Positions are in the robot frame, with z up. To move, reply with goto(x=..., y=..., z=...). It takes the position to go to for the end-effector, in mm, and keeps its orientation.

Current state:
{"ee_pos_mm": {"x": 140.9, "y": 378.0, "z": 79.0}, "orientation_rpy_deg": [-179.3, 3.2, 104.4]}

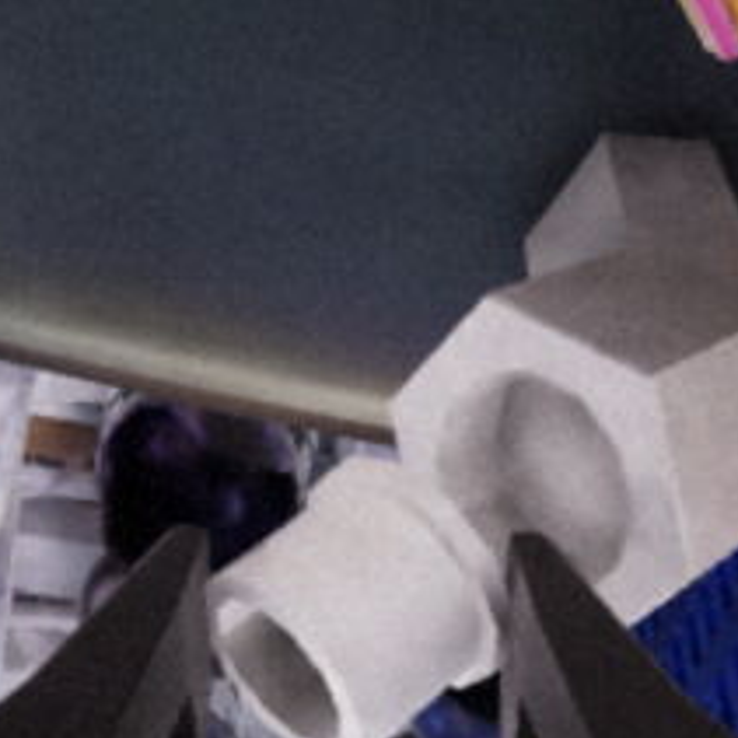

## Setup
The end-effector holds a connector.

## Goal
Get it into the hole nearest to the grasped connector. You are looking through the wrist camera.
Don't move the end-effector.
goto(x=140.9, y=378.0, z=79.0)
